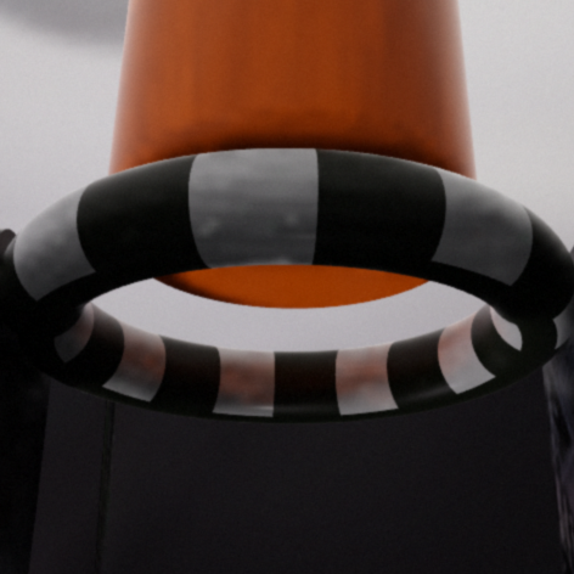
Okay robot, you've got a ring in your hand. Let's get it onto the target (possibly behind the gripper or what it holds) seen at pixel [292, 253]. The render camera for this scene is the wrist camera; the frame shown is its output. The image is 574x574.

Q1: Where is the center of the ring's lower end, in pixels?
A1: (289, 276)

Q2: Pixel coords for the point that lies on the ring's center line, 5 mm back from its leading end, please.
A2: (289, 319)

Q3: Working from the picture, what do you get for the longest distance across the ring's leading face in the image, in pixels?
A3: 544 px

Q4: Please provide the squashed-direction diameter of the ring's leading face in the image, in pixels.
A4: 223 px

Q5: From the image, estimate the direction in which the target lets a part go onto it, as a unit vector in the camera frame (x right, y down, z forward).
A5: [0.00, -0.91, 0.42]

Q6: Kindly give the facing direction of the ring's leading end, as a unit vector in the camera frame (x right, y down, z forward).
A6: [-0.01, -0.91, 0.42]

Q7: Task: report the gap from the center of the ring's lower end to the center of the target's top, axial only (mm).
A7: 2 mm

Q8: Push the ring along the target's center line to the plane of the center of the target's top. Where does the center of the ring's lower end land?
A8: (289, 261)

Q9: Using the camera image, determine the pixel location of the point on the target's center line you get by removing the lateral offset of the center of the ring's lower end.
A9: (292, 269)

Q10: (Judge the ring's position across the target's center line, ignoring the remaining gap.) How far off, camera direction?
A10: 2 mm too far from the camera.

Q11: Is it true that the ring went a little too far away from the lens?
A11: Yes
